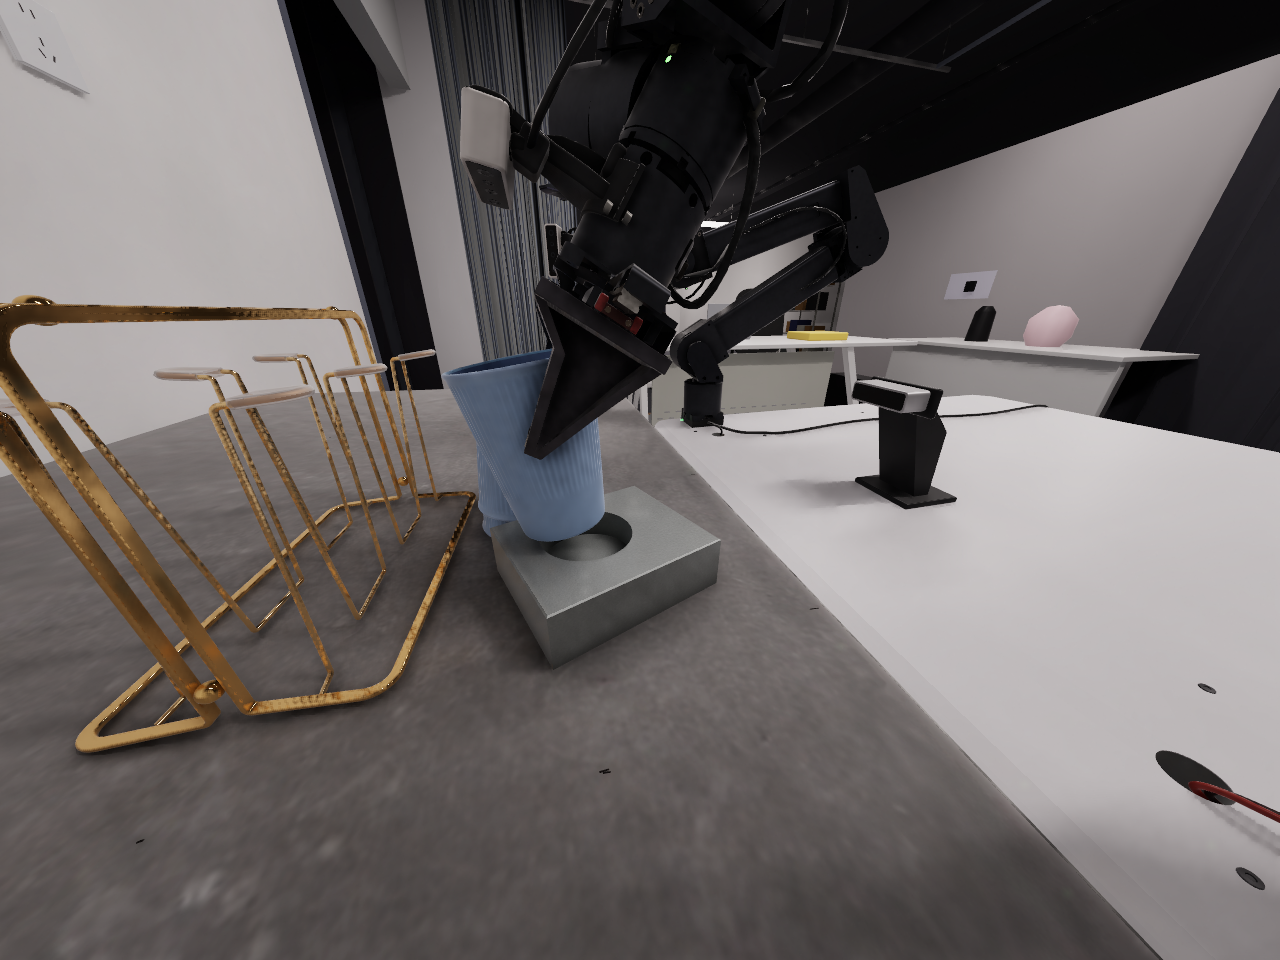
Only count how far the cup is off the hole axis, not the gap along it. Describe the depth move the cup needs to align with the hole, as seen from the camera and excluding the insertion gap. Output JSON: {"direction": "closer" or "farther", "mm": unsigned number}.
{"direction": "closer", "mm": 8.8}
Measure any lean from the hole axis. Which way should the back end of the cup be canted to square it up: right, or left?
It should be canted right.
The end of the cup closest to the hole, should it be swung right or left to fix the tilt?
It should be swung left.
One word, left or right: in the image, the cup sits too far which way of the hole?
left
